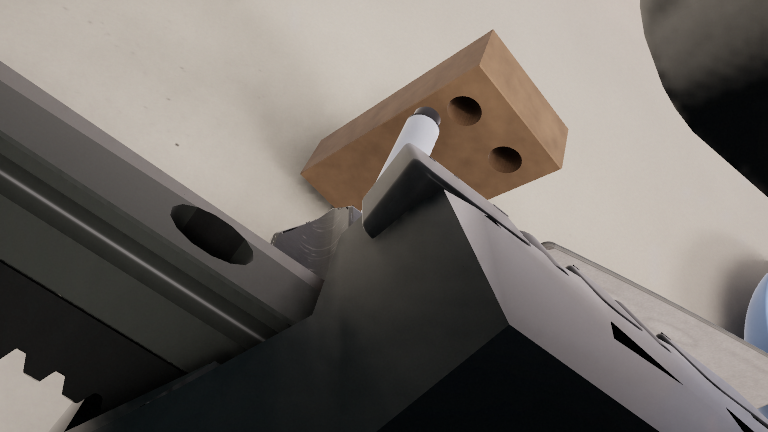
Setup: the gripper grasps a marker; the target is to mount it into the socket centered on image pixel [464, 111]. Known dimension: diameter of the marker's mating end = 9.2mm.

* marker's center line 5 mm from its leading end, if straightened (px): (422, 127)
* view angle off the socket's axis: 36°
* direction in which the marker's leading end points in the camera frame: [0.31, -0.68, 0.67]
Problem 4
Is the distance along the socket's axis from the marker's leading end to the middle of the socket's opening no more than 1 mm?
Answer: no
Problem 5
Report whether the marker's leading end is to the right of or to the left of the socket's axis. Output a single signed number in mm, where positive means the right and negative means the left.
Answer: -8.8
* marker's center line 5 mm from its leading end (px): (422, 127)
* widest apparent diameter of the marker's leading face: 27 px
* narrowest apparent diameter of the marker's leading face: 22 px
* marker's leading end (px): (427, 116)
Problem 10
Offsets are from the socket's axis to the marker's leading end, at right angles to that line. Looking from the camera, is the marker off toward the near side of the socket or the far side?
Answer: Near side
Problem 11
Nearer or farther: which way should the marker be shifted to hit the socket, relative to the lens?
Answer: Farther
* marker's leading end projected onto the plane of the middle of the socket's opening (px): (441, 86)
